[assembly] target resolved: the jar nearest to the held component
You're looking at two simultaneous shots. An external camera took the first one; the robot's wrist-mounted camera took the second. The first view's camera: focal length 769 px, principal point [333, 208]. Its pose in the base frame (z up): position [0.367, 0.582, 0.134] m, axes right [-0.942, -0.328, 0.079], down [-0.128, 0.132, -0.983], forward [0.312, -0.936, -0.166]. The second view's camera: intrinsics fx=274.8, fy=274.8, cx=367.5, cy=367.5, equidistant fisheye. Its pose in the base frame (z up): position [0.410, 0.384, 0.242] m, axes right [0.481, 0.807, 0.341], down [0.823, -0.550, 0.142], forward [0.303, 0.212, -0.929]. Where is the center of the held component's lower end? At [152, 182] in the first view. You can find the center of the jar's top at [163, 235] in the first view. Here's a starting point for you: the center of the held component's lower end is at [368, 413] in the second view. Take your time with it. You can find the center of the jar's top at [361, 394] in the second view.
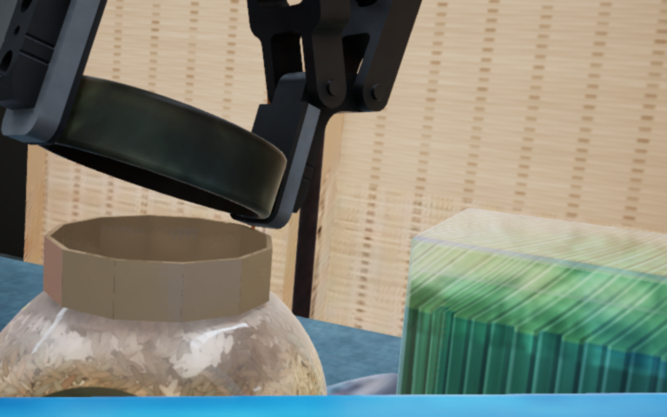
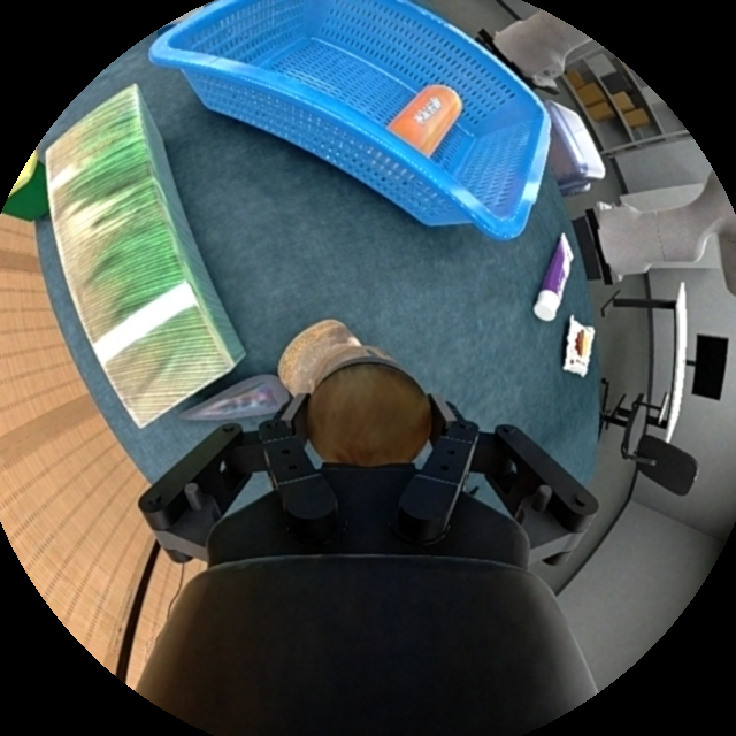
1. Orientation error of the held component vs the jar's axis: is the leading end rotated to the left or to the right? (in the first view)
Left
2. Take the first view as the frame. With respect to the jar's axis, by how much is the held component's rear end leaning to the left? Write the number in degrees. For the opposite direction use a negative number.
-16
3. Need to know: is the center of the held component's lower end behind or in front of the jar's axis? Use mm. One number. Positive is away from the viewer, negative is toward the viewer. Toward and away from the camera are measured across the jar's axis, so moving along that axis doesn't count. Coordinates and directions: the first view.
7.0
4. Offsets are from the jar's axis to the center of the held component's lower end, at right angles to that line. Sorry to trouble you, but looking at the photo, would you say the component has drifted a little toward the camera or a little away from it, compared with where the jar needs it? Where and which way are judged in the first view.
away
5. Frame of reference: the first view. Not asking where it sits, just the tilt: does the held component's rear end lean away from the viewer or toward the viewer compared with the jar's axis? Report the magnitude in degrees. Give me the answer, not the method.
Away, 13 degrees
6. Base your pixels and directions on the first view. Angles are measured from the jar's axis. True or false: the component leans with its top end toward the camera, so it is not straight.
False
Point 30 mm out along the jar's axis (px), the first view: [168, 122]
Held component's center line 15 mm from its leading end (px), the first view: [170, 130]
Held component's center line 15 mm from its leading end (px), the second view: [368, 424]
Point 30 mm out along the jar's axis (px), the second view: [380, 408]
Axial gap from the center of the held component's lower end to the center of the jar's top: 13.2 mm
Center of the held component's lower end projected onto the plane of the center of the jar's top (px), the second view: [361, 407]
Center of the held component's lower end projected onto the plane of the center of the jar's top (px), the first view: [150, 229]
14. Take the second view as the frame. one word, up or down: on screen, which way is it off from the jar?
down
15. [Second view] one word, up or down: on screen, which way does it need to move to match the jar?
up
